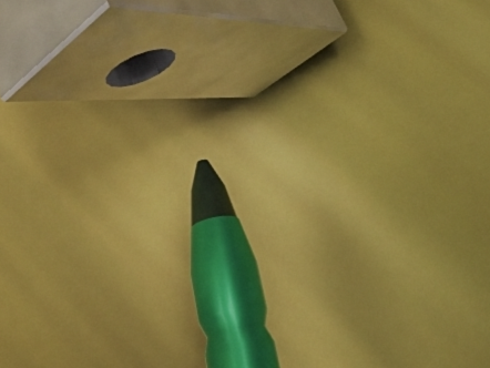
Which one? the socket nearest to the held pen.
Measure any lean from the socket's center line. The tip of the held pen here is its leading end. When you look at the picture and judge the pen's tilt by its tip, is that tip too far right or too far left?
The tip is too far right.

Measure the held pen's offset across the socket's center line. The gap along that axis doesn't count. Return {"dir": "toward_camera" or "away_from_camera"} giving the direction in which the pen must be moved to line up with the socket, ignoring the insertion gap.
{"dir": "toward_camera"}

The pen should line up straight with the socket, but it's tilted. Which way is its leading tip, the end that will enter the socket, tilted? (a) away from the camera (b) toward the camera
a

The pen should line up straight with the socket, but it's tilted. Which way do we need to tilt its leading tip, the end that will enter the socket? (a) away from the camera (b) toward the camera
b

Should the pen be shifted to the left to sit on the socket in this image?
Yes

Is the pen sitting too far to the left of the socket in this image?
No

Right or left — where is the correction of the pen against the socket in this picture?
Left
